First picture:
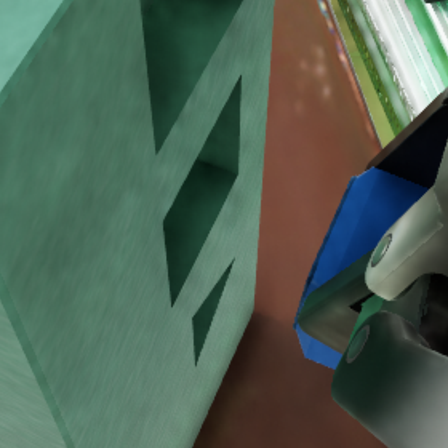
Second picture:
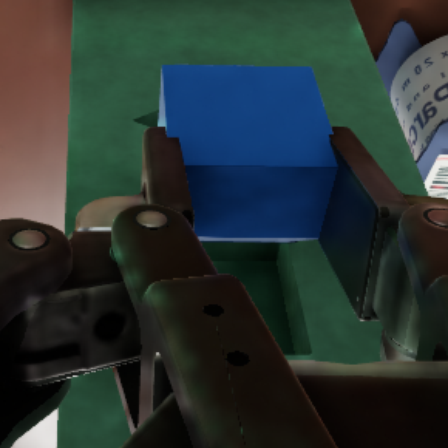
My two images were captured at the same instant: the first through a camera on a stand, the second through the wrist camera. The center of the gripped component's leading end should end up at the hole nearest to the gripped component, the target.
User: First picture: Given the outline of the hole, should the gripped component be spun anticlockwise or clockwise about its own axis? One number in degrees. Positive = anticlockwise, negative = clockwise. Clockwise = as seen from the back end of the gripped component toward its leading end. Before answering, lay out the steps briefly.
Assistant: Across its leading end, its midline runs from (297, 308) to (344, 200)
Matched to the hole, that would run from (297, 309) to (345, 199)
So it's rolled about 1° clockwise
Final answer: 1
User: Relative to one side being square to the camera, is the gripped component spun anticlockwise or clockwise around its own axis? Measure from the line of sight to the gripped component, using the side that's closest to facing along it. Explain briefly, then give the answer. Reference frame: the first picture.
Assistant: Across its leading end, its midline runs from (297, 308) to (344, 200)
Square to the camera, that would run from (296, 315) to (347, 190)
So it's rolled about 29° clockwise
Final answer: Clockwise
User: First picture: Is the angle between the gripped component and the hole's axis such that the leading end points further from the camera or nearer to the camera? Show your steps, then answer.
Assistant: If it were straight, the gripped component would be seen about 85° from end-on
It's seen about 87° from end-on
Its back end leans 87 - 85 = 2° further from the camera, so its leading end points nearer to the camera
Final answer: Nearer
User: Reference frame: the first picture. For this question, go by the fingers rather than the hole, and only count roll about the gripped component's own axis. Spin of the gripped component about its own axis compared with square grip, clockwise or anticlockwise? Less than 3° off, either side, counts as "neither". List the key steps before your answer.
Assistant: Across its leading end, its midline runs from (297, 308) to (344, 200)
Square in the fingers, that would run from (297, 309) to (345, 199)
So it's rolled about 1° clockwise
Final answer: neither
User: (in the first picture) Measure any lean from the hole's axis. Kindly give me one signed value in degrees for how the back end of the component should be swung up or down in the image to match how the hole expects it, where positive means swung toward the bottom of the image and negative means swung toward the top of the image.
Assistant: -2°
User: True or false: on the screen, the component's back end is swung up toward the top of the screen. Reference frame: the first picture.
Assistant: False
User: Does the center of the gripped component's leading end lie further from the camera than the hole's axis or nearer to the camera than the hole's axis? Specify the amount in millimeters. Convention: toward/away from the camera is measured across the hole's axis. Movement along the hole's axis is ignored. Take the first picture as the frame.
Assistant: Further, 2.5 mm
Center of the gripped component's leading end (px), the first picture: (321, 252)
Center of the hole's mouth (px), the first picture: (205, 195)
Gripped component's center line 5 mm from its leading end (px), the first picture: (344, 262)
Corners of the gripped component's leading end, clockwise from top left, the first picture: (356, 165), (334, 232), (288, 336), (306, 277)
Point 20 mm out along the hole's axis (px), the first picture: (296, 228)
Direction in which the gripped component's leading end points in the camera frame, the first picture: [-0.92, -0.38, 0.06]
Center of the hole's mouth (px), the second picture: (218, 285)
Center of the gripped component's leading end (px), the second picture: (233, 198)
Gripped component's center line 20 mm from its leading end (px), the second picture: (243, 126)
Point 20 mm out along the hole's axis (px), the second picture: (226, 229)
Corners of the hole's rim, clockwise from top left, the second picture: (136, 225), (283, 224), (312, 354), (142, 356)
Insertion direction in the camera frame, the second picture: [0.00, 0.75, 0.66]
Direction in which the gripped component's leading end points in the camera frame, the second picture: [-0.01, 0.78, 0.62]
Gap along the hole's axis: 26.3 mm
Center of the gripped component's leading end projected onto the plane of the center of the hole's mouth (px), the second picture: (222, 273)
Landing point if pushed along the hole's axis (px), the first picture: (203, 209)
